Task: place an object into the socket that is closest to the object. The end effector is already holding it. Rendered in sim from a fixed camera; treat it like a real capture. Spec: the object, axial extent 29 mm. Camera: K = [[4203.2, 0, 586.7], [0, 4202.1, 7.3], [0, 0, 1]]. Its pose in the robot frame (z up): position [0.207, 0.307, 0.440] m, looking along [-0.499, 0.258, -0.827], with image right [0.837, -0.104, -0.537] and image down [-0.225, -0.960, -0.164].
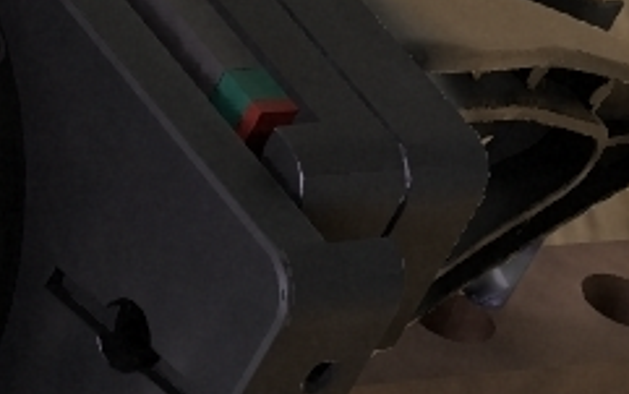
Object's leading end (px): [481, 294]
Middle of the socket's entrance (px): [451, 315]
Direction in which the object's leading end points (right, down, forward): [-0.44, 0.73, 0.52]
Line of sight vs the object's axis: 54°
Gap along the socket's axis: 2 mm
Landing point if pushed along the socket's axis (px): [474, 311]
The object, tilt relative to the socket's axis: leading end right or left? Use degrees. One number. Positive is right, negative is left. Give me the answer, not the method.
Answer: -7
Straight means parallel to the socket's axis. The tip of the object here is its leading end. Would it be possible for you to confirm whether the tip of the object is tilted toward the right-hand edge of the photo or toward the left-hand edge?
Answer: It is tilted toward the left-hand edge.
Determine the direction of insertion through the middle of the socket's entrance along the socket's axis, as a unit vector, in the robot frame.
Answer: [-0.69, -0.65, -0.31]
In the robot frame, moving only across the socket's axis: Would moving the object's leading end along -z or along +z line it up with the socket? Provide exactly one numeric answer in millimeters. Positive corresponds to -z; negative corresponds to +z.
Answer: -3
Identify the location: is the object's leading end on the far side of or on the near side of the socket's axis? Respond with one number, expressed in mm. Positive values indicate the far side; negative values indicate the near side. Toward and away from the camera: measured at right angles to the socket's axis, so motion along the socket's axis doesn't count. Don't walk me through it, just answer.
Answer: 2
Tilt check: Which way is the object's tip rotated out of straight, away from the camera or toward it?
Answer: The tip is rotated 6° away from the camera.
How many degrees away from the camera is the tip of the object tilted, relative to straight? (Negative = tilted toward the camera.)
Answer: 6°
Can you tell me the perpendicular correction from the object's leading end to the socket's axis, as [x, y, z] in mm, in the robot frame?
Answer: [-0.9, -0.5, 3.0]
